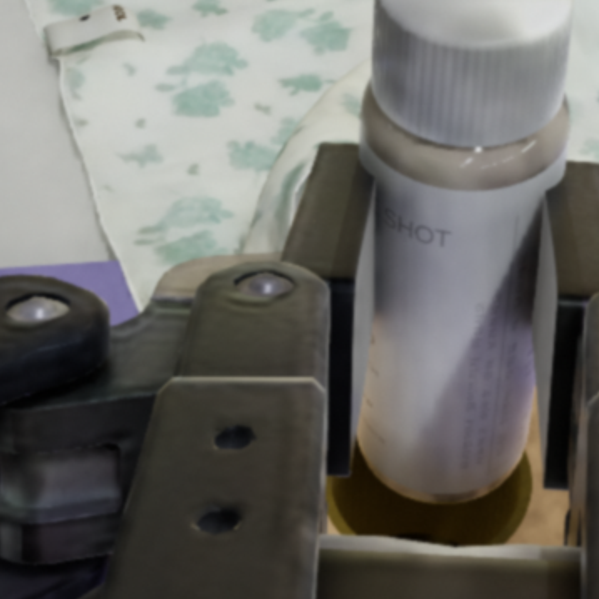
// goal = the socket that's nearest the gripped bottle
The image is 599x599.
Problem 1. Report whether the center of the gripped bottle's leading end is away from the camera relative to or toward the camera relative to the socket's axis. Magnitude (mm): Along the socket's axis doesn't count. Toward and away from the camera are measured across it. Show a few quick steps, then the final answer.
Bottom at (441, 436), socket at (426, 476)
Gap along the axis ≈ 5.2 mm
Pushed straight in, it lands at (439, 459)
Its miss has a component of 18.1 px away from the camera
Scale that way ≈ 5.97 px/mm
Offset = 18.1 / 5.97 = 3.0 mm
Final answer: Away, 3.0 mm

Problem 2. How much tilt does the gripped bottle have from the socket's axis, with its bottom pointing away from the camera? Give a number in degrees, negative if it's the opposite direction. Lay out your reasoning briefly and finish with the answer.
If it were straight, the gripped bottle would be seen about 37° from end-on
It's seen about 36° from end-on
Its back end leans 37 - 36 = 1° toward the camera, so its bottom points away from the camera
Final answer: 1

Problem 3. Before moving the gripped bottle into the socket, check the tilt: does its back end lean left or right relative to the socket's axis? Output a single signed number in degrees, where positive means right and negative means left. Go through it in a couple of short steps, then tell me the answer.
Bottom at (441, 436)
50 mm back along its center line: (461, 175)
If it were straight, that would be at (465, 172)
The difference has a component of 3.8 px left
At about 8.52 px/mm, that's 3.8 / 8.52 = 0.4 mm
Its back end leans asin(0.4 / 50) = 0° that way
Final answer: 0
